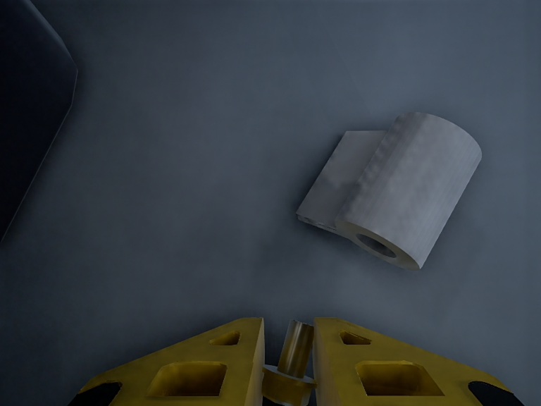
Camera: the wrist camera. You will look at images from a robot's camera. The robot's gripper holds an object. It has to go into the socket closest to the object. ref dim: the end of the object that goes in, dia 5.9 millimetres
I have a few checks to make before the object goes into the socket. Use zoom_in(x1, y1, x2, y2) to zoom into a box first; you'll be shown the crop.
zoom_in(220, 106, 520, 406)
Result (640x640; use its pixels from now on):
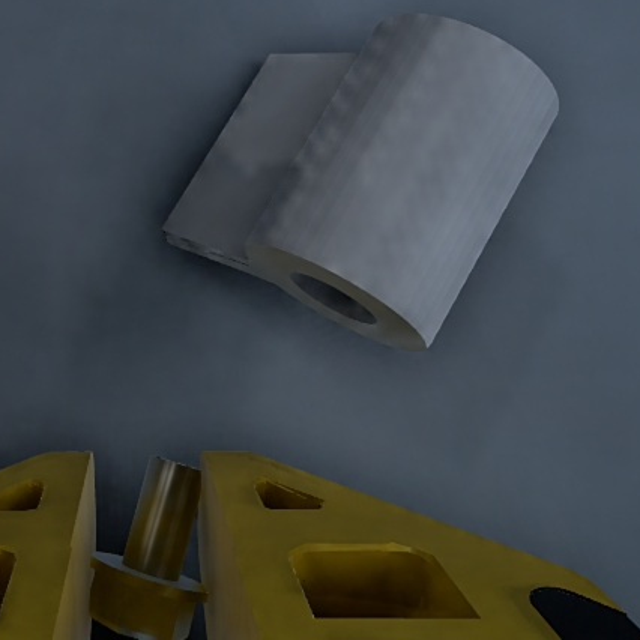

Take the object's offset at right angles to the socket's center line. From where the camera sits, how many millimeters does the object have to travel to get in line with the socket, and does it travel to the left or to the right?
5 mm, to the right

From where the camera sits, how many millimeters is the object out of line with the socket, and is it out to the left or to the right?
5 mm, to the left

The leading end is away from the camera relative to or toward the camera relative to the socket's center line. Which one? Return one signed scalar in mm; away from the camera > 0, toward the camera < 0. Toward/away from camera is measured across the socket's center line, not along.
7

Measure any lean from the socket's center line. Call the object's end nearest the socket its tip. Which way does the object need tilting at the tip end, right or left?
Right

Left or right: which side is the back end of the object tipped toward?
Right

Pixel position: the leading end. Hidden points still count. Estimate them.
x=178, y=463

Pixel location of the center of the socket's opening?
x=332, y=298

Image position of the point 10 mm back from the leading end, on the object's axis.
x=152, y=561

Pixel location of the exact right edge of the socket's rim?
x=376, y=323

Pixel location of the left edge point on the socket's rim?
x=289, y=273

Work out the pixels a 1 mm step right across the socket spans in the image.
10.4

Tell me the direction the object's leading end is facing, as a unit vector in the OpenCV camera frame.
[0.28, -0.93, 0.22]

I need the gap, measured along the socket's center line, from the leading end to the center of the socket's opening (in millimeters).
22

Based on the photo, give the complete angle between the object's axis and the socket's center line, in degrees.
16
